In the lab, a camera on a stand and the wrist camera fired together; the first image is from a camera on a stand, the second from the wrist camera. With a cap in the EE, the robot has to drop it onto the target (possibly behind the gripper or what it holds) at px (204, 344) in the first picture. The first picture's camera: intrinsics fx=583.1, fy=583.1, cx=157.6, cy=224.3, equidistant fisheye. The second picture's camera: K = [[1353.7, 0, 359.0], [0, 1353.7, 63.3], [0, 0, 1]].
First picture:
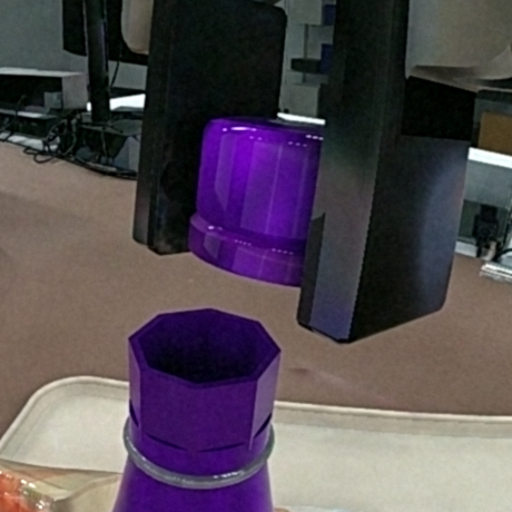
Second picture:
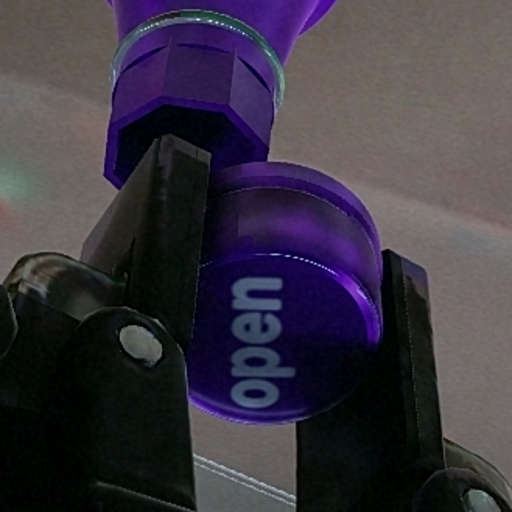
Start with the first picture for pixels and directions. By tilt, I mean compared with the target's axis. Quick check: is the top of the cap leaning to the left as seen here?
No.
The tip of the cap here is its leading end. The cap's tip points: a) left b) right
a
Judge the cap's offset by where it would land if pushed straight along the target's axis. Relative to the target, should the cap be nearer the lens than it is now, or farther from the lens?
Farther
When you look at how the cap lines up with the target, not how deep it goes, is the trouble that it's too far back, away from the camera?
No
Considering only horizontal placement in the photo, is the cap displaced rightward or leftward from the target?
It's displaced rightward.
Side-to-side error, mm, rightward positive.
12.0 mm
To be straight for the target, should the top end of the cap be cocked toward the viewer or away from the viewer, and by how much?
Toward the viewer, 8°
